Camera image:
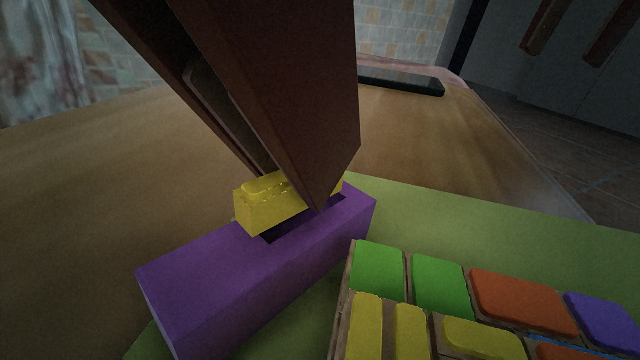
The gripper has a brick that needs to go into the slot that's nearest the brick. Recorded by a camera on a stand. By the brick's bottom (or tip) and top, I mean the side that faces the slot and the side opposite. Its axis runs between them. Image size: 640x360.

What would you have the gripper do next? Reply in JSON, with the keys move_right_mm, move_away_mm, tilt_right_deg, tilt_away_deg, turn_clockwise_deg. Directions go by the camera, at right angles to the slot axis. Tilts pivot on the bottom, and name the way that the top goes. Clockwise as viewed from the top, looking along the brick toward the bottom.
{"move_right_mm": 2.9, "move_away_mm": 4.5, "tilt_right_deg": 1, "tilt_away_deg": 1, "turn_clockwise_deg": -3}
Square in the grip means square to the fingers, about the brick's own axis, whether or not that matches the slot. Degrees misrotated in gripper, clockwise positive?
+13°
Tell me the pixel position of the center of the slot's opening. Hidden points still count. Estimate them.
x=303, y=210
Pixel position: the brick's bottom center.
x=293, y=203
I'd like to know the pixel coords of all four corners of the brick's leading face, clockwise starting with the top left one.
x=235, y=219, x=323, y=179, x=341, y=190, x=252, y=237
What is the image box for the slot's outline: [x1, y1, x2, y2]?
[249, 185, 346, 244]
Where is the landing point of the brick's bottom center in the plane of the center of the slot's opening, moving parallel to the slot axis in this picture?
x=292, y=219
